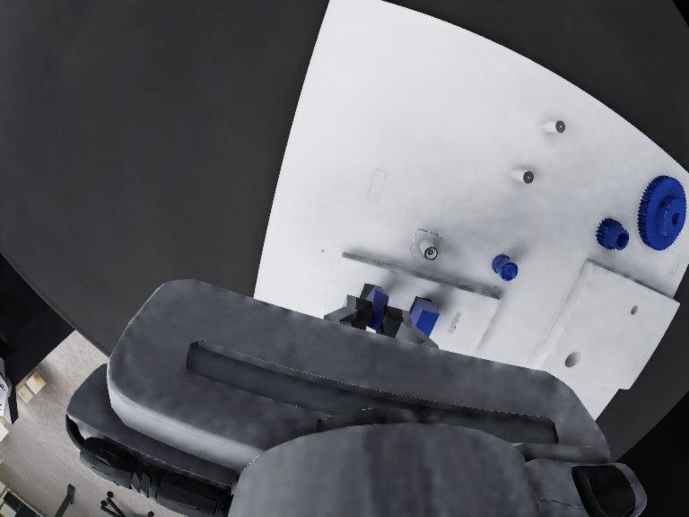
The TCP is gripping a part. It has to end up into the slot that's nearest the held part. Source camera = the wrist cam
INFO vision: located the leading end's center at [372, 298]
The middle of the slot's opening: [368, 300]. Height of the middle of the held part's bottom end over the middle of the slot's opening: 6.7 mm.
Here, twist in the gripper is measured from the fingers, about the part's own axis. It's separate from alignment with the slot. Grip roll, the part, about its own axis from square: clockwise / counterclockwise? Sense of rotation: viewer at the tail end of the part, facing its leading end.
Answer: clockwise

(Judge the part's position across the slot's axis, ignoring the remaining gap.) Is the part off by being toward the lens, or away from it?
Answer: Toward the lens, 4.8 mm.

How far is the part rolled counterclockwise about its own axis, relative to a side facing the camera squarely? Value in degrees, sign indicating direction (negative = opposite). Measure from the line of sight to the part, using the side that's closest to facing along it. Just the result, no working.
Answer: -36

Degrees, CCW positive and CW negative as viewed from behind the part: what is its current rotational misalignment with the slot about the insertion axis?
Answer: -14°

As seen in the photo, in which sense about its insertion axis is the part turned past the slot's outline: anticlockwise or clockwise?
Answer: clockwise

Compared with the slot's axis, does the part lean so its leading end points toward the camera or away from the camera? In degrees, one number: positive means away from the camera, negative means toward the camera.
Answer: 0

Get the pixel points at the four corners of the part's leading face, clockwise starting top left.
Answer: [375, 284], [384, 289], [368, 312], [360, 307]

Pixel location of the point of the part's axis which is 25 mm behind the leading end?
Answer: [373, 319]

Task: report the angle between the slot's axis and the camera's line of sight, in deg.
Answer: 28 degrees

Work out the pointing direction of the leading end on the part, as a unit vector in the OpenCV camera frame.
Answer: [0.03, -0.35, 0.94]

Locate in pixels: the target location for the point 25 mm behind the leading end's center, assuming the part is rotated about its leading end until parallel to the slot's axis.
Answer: [374, 319]

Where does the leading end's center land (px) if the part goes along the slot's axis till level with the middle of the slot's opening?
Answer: [371, 294]
